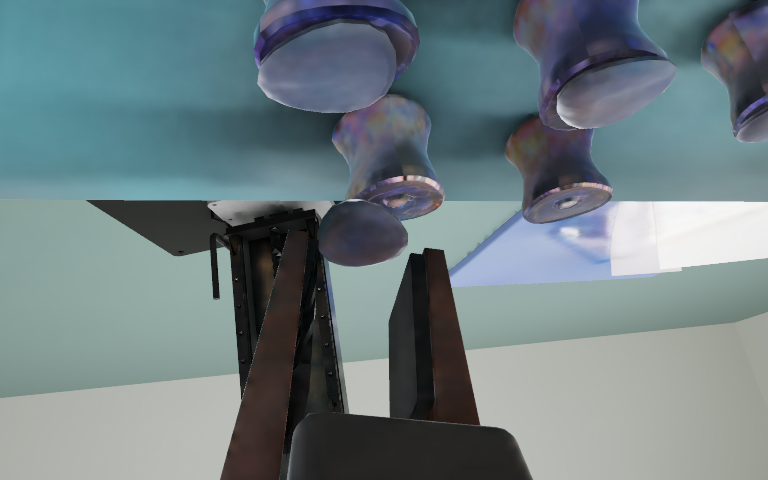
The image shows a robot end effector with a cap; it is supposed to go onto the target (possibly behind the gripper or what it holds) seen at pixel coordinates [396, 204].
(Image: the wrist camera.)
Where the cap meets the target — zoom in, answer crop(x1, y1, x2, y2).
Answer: crop(230, 110, 520, 400)
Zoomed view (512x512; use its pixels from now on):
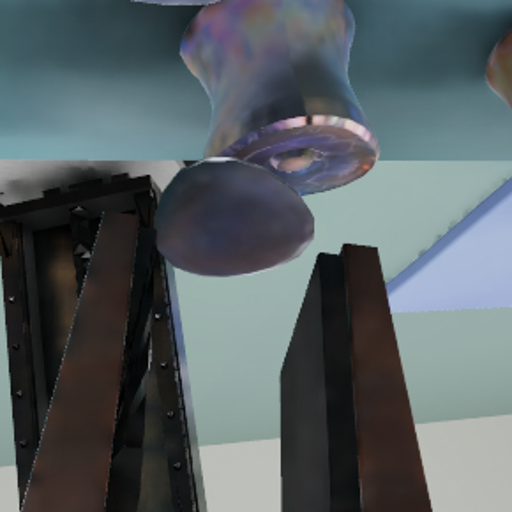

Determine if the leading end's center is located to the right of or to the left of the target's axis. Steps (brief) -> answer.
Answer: Leading end at (230, 218), target at (294, 165)
Gap along the axis ≈ 6.1 mm
Pushed straight on, it lands at (223, 174)
Its miss has a component of 71.0 px left
Scale that way ≈ 7.9 px/mm
Offset = 71.0 / 7.9 = 9.0 mm
So: Left

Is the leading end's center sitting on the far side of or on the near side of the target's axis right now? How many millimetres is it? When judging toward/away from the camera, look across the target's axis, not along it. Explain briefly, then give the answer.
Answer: Leading end at (230, 218), target at (294, 165)
Gap along the axis ≈ 6.1 mm
Pushed straight on, it lands at (223, 174)
Its miss has a component of 4.2 px to the near side
Scale that way ≈ 3.2 px/mm
Offset = 4.2 / 3.2 = 1.3 mm
So: Near side, 1.3 mm

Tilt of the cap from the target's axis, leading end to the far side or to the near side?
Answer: Far side

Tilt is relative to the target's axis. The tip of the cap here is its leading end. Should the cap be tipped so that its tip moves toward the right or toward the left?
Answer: Its tip should move toward the left.

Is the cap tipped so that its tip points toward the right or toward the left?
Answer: Its tip points toward the right.

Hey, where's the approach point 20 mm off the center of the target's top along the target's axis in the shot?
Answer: (322, 315)

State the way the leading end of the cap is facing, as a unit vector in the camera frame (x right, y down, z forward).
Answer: [-0.01, -0.70, 0.71]

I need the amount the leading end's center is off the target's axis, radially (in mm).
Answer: 9.1 mm
